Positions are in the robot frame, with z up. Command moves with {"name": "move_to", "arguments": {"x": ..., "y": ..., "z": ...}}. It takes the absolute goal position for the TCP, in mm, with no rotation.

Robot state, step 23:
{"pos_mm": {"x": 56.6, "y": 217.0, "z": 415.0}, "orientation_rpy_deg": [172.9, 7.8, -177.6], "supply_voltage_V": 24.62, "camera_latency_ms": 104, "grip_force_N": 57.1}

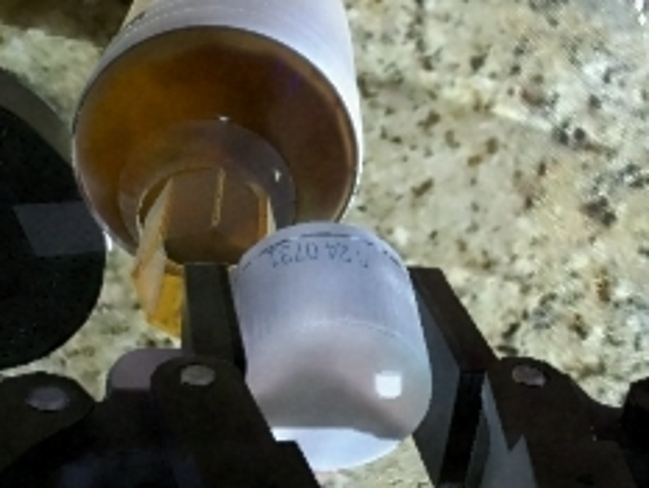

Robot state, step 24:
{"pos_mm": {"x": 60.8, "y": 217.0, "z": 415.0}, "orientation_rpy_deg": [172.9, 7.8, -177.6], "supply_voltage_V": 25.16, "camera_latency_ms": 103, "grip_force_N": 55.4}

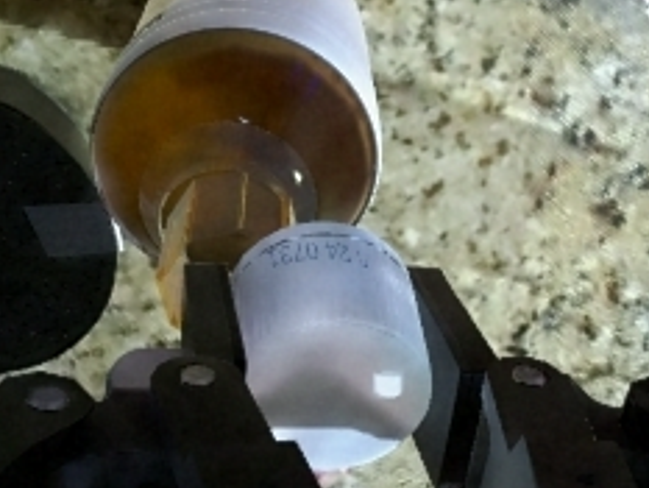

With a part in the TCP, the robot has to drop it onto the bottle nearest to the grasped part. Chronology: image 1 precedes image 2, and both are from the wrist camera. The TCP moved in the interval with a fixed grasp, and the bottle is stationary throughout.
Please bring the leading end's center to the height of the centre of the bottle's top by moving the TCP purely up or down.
{"name": "move_to", "arguments": {"x": 60.8, "y": 217.0, "z": 405.0}}

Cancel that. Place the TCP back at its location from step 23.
{"name": "move_to", "arguments": {"x": 56.6, "y": 217.0, "z": 415.0}}
